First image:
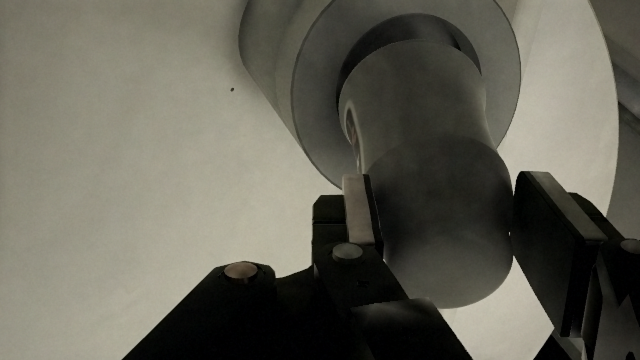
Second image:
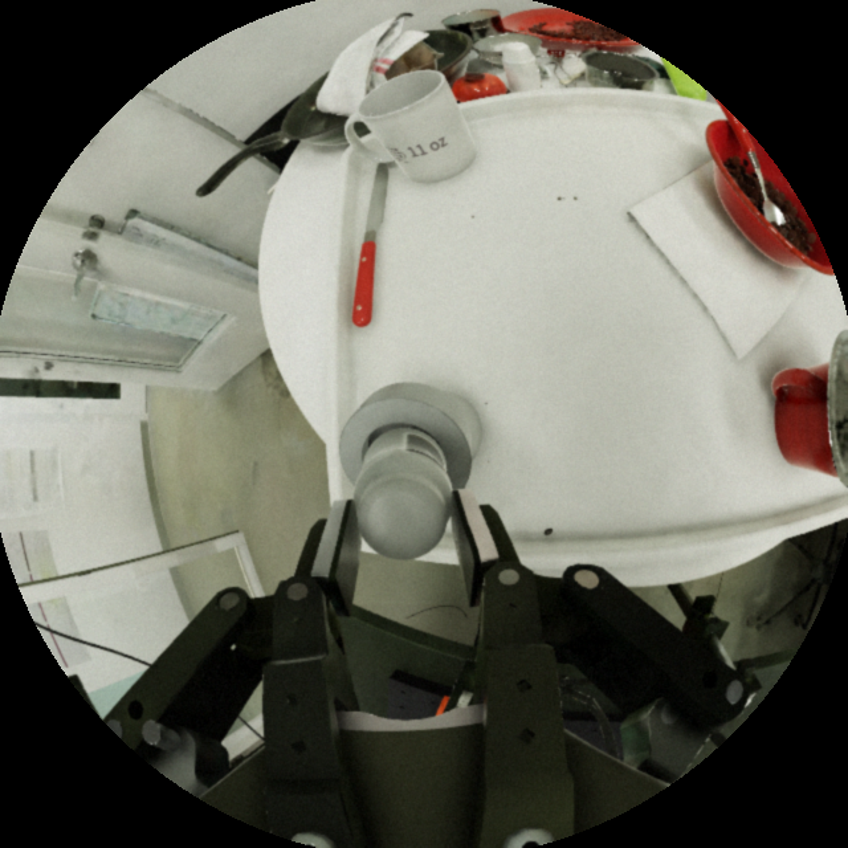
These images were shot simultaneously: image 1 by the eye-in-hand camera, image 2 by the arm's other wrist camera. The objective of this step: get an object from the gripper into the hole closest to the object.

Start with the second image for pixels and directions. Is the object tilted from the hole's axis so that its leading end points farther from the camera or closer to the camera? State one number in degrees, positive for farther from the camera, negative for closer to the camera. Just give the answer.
21

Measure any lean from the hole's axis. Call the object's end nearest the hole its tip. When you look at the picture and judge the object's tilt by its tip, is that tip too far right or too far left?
The tip is too far left.

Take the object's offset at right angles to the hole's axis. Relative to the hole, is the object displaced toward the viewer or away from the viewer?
Toward the viewer
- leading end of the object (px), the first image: (411, 104)
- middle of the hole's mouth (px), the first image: (410, 91)
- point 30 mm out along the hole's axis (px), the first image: (448, 115)
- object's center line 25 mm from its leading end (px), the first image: (423, 153)
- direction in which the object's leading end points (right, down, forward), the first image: [-0.03, -0.62, 0.78]
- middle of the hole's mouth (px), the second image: (402, 462)
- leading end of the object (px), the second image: (404, 469)
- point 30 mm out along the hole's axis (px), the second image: (390, 495)
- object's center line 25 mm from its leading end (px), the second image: (404, 483)
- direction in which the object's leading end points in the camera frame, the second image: [-0.05, -0.10, 0.99]
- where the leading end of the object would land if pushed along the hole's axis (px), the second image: (408, 460)
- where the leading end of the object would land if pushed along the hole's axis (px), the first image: (401, 97)

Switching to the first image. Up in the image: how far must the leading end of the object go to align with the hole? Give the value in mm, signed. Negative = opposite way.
1.5

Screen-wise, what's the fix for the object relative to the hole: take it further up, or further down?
Take it further up on the screen.

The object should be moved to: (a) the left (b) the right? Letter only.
b

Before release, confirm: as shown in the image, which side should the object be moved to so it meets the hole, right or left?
Right
